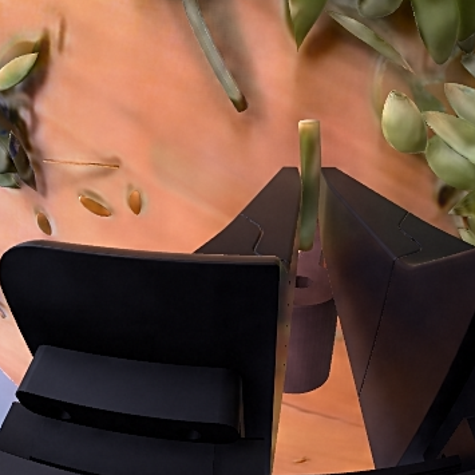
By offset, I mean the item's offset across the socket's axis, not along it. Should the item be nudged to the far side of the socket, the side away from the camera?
No

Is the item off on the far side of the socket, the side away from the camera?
Yes

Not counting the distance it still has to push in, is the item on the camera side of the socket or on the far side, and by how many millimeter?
On the far side, 4.5 mm.
